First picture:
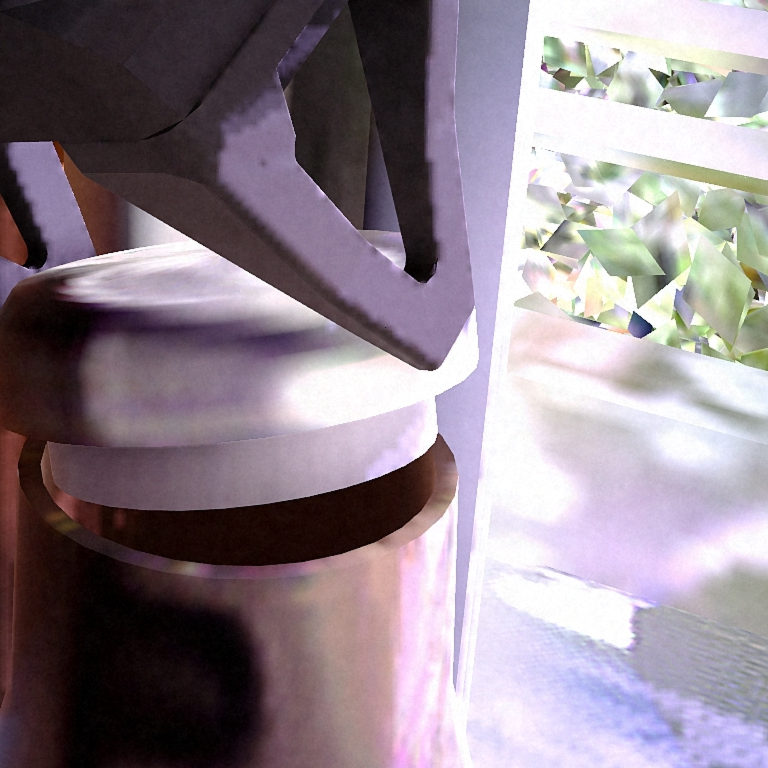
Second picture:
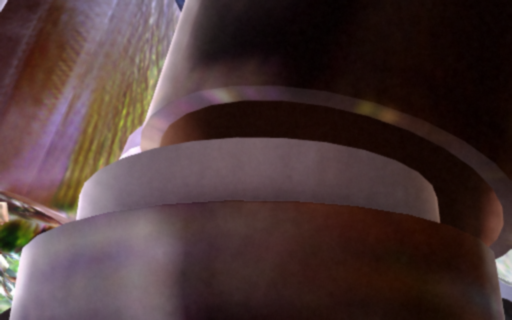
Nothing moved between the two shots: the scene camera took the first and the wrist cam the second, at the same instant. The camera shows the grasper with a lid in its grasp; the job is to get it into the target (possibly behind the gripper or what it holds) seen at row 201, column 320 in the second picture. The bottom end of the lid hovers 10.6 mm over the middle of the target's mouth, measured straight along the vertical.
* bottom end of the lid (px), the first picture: (246, 447)
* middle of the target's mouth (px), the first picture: (241, 459)
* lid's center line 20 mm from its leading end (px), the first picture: (233, 334)
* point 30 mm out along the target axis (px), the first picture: (245, 309)
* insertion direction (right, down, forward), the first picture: [-0.07, 0.90, 0.43]
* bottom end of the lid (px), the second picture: (257, 214)
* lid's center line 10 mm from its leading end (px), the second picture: (257, 266)
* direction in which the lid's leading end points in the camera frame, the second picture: [0.01, -0.91, 0.41]
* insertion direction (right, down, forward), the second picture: [0.26, -0.85, 0.45]
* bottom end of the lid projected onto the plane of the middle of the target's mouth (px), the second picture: (271, 167)
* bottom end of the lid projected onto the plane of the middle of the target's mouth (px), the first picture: (244, 501)
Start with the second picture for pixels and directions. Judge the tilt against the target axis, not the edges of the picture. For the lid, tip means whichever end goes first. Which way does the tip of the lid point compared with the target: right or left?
Left
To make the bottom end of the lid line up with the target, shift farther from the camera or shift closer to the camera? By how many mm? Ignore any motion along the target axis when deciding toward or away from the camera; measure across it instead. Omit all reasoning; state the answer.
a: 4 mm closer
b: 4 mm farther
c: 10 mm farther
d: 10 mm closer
c
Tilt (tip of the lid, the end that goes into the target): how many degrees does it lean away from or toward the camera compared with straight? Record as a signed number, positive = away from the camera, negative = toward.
-3°
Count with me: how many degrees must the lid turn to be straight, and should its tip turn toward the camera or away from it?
3 degrees, away from the camera.
